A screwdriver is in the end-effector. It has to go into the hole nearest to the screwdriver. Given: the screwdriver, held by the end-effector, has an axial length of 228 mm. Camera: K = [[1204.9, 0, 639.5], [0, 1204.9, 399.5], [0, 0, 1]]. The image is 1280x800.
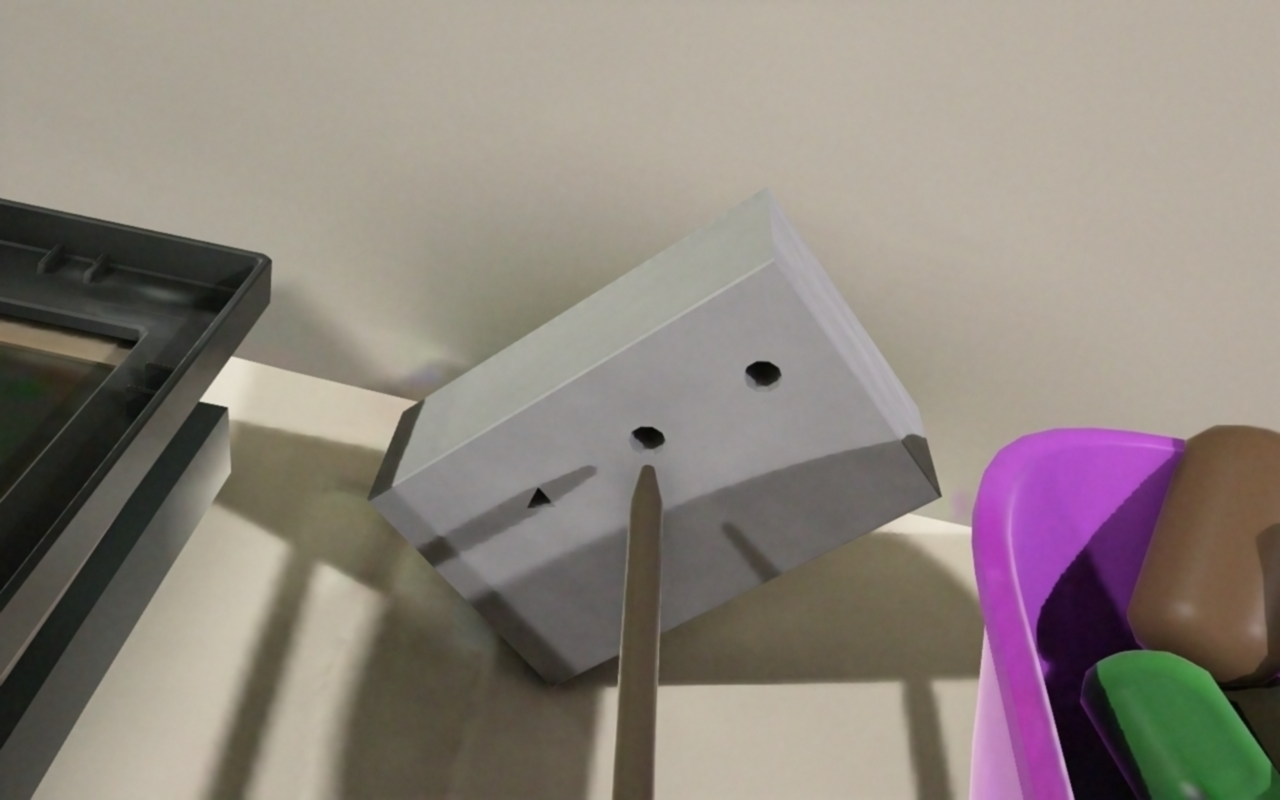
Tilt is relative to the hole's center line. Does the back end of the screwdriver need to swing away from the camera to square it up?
No

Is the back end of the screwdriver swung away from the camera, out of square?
Yes
